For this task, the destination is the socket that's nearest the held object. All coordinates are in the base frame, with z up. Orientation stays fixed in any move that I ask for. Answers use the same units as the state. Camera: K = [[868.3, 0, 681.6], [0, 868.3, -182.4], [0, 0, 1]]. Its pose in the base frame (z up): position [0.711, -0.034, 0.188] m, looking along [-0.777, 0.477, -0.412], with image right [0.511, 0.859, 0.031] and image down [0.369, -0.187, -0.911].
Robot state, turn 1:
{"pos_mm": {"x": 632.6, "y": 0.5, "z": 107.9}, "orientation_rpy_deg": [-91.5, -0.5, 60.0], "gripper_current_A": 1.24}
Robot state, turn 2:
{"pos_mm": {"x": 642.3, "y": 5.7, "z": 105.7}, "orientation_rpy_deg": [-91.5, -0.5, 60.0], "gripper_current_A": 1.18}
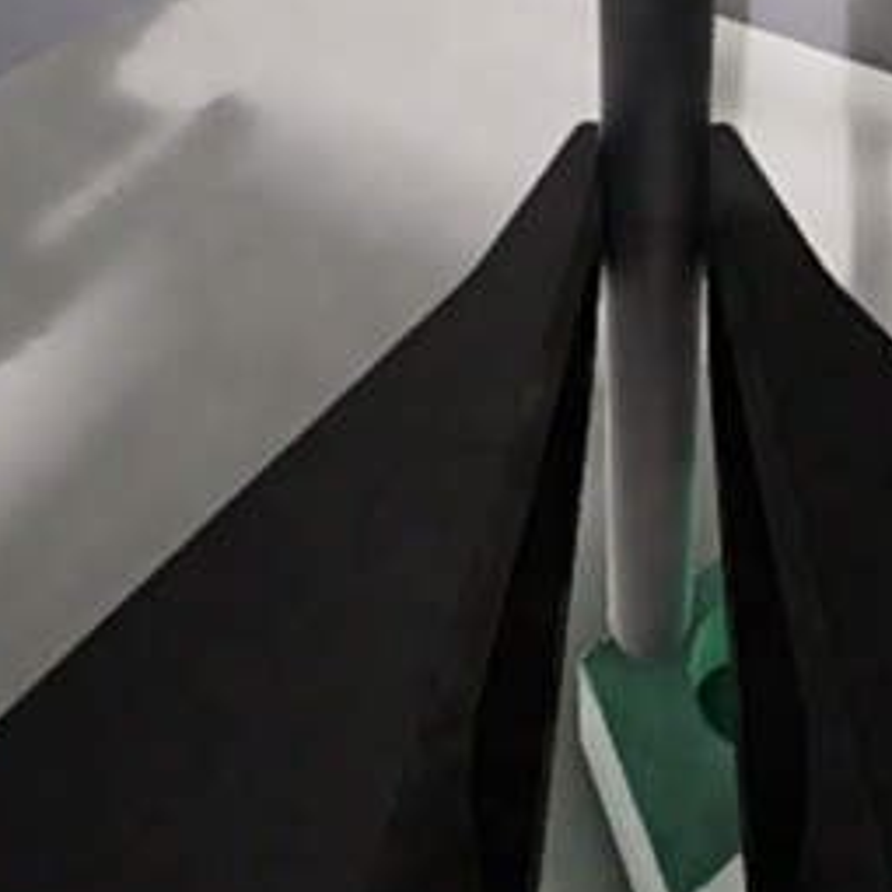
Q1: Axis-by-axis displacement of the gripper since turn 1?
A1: {"x": 9.7, "y": 5.2, "z": -2.2}

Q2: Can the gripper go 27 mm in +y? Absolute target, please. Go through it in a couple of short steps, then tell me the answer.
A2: Now at {"x": 642.3, "y": 5.7, "z": 105.7}
Move by {"x": 0.0, "y": 27.0, "z": 0.0}
x: 642.3 + 0.0 = 642.3
y: 5.7 + 27.0 = 32.7
z: 105.7 + 0.0 = 105.7
So: {"x": 642.3, "y": 32.7, "z": 105.7}

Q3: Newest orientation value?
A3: [-91.5, -0.5, 60.0]
